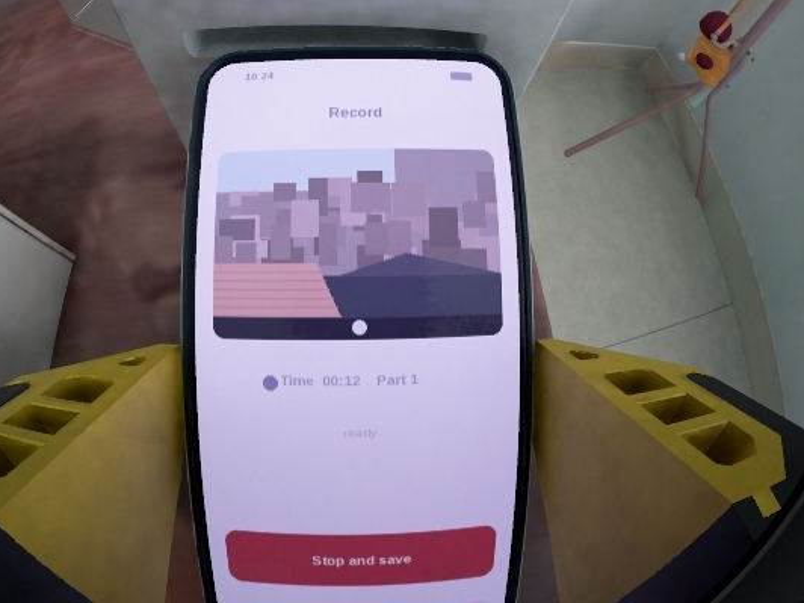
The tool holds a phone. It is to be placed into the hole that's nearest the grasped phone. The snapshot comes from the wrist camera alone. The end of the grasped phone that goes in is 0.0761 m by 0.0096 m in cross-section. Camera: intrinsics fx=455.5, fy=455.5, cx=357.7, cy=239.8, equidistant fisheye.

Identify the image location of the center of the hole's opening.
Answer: (334,40)

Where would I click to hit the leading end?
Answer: (355,51)

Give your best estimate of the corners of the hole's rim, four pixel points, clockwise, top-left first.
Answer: (180,31), (489,34), (479,61), (190,58)

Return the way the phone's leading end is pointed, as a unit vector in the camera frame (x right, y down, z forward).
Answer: [-0.01, -0.99, 0.15]

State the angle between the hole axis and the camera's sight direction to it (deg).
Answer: 45 deg

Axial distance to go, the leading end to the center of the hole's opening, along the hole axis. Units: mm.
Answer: 4.4 mm

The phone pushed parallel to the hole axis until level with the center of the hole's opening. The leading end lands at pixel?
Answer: (355,39)

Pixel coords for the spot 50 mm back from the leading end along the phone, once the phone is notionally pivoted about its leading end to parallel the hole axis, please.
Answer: (355,247)

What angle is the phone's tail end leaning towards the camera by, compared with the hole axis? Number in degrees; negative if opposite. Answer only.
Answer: -12

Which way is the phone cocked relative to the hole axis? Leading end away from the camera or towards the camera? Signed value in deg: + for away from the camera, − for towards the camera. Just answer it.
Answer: -12

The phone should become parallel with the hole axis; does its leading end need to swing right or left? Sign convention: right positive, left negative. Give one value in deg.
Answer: 1

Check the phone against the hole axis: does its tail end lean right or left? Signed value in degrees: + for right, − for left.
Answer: 1

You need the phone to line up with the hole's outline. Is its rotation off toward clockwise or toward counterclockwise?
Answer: It's off toward counterclockwise.

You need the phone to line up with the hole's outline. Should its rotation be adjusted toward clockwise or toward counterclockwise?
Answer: It should be adjusted toward clockwise.

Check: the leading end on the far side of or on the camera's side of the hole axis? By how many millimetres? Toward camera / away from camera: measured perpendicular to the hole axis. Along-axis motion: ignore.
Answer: Camera's side, 0.4 mm
